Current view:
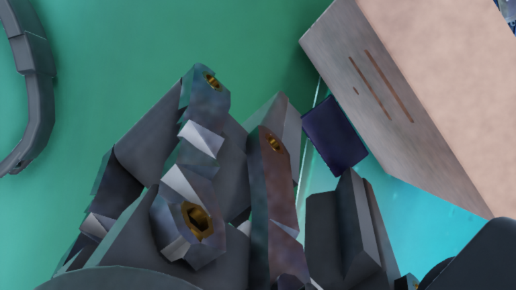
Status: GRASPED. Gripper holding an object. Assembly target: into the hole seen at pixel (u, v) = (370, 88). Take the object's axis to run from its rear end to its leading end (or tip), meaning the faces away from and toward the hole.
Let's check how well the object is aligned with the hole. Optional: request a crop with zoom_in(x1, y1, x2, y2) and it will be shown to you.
zoom_in(290, 30, 450, 190)
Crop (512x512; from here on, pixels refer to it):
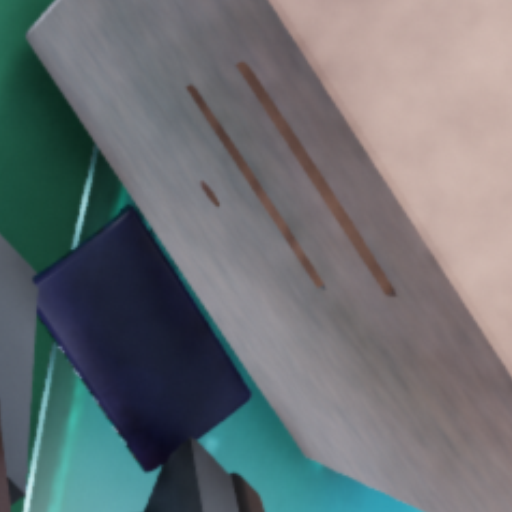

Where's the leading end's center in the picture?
[194, 303]

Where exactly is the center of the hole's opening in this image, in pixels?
[257, 187]

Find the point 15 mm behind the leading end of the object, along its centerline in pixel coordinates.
[86, 382]

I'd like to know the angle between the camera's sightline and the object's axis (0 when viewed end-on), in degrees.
80 degrees

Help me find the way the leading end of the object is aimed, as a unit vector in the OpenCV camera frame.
[0.81, -0.59, -0.01]

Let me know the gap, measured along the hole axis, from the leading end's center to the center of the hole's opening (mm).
15.2 mm

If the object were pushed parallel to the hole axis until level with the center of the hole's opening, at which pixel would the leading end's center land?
[306, 226]

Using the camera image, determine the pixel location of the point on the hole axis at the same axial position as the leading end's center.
[150, 261]

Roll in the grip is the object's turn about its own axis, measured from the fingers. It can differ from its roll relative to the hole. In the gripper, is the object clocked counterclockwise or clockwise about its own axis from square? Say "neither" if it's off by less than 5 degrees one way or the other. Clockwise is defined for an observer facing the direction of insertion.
Clockwise

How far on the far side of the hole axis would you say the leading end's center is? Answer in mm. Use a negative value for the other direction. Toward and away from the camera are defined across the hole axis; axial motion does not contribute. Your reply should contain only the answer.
-8.1

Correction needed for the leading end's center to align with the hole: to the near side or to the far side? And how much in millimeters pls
Far side, 8.1 mm

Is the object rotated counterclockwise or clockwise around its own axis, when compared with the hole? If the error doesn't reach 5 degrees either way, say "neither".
Clockwise

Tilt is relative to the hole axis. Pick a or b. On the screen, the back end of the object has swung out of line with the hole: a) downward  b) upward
a

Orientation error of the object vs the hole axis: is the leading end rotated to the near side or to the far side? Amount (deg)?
0 degrees

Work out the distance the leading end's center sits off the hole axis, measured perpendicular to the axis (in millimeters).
10.6 mm
